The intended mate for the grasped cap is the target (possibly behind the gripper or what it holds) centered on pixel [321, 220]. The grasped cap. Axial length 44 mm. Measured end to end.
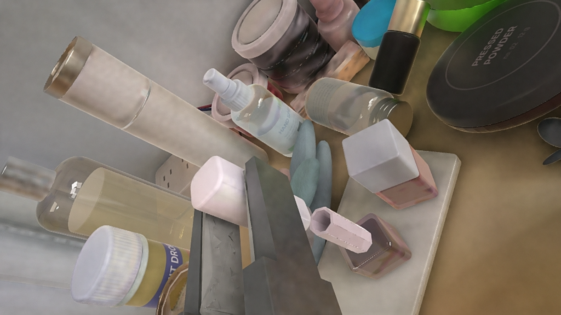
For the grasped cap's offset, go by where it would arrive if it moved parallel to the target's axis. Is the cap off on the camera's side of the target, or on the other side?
the camera's side
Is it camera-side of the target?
Yes.
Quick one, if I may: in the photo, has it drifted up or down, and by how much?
Down, 4.9 mm
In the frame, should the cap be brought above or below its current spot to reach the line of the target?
Above
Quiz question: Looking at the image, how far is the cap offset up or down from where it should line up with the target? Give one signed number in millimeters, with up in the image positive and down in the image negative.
-4.9 mm
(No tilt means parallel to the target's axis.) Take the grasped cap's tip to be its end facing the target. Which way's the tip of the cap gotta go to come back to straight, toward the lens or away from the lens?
Away
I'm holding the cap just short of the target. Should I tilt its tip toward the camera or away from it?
Away from the camera.
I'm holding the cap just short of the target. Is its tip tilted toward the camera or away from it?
Toward the camera.
